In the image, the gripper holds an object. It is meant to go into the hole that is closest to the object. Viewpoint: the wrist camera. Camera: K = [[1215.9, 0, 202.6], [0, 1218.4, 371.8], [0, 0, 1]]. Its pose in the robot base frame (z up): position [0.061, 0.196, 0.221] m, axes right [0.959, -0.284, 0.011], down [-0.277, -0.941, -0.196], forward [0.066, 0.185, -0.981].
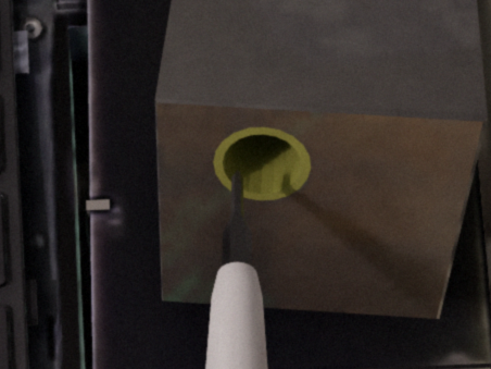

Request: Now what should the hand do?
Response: Tilt the object's back end 4 degrees left and 3 degrees closer to the camera, pivoting on its leading end. Move the object 3 mm right. Then guide it straight in.
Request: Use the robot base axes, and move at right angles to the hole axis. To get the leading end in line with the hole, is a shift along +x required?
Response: yes
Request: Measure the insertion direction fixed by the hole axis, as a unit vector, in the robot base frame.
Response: [0.34, 0.83, -0.45]
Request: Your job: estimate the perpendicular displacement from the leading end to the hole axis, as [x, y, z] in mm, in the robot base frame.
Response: [2.9, -1.8, -1.2]
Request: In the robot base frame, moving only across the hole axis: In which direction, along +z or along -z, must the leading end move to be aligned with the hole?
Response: -z
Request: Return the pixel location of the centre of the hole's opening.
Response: (261, 165)
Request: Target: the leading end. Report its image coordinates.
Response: (237, 169)
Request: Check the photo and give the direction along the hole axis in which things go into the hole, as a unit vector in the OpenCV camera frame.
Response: [0.08, -0.78, 0.62]
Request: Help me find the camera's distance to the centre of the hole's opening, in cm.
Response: 17.6 cm
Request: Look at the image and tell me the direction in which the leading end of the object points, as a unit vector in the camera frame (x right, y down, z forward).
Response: [0.02, -0.81, 0.58]
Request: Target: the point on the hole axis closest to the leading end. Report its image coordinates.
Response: (260, 178)
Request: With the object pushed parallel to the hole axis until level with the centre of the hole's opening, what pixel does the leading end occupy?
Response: (238, 155)
